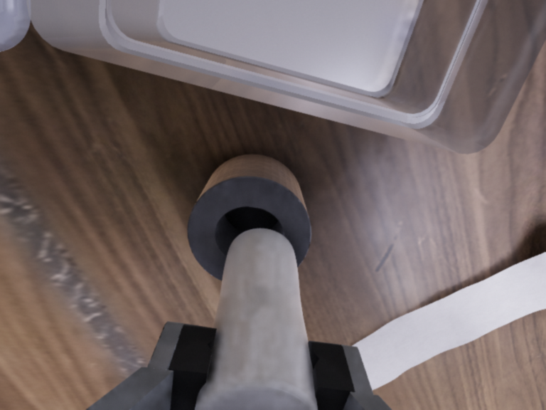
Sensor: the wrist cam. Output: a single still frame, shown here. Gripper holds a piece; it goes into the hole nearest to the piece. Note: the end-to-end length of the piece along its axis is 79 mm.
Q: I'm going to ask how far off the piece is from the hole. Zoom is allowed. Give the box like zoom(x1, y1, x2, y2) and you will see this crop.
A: zoom(100, 140, 370, 410)
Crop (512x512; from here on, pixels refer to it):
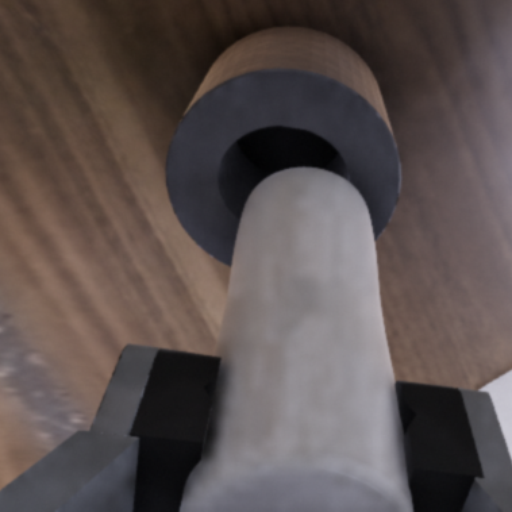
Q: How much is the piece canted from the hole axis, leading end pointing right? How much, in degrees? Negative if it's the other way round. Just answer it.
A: 0
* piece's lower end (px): (306, 216)
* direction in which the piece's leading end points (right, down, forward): [-0.02, -0.39, 0.92]
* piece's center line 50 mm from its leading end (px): (301, 369)
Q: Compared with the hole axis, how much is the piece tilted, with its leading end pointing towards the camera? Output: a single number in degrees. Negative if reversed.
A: +1
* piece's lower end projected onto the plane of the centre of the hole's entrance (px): (306, 213)
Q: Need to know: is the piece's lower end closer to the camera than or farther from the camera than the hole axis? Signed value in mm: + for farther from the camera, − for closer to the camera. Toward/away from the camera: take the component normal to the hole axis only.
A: +8.2
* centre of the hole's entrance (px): (283, 182)
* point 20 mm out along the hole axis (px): (279, 225)
